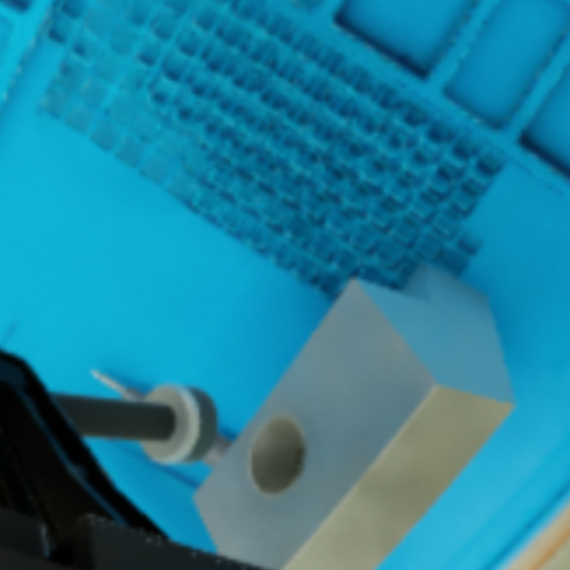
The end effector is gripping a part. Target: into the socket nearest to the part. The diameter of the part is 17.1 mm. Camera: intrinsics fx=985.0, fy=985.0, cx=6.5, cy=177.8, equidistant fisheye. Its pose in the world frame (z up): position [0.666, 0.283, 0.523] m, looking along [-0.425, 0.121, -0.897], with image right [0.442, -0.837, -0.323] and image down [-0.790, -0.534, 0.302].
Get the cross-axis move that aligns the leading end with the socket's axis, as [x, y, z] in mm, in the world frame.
[-4.8, 0.4, -0.7]
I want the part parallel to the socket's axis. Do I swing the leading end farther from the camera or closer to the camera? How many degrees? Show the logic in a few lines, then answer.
Leading end at [191, 425]
30 mm back along its center line: [86, 416]
If it were straight, that would be at [74, 400]
The difference has a component of 13.2 px closer to the camera
At about 2.48 px/mm, that's 13.2 / 2.48 = 5.3 mm
Its back end leans asin(5.3 / 30) = 10° that way, so its leading end points farther from the camera
Answer: closer, 10°
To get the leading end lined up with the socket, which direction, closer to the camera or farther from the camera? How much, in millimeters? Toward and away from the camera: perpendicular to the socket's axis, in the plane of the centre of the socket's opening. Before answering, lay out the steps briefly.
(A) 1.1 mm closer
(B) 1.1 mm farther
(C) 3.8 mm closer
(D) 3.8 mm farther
Leading end at [191, 425], socket at [276, 455]
Gap along the axis ≈ 29.3 mm
Pushed straight in, it lands at [289, 444]
Its miss has a component of 10.5 px closer to the camera
Scale that way ≈ 2.79 px/mm
Offset = 10.5 / 2.79 = 3.8 mm
Answer: D
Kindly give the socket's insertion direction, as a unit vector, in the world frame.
[0.00, -0.85, -0.53]
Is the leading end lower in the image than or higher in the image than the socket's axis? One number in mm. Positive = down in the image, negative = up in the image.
-3.1
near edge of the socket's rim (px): [302, 460]
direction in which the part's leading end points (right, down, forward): [0.81, 0.22, 0.55]
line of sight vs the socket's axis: 49°
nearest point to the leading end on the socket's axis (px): [178, 437]
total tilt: 11°
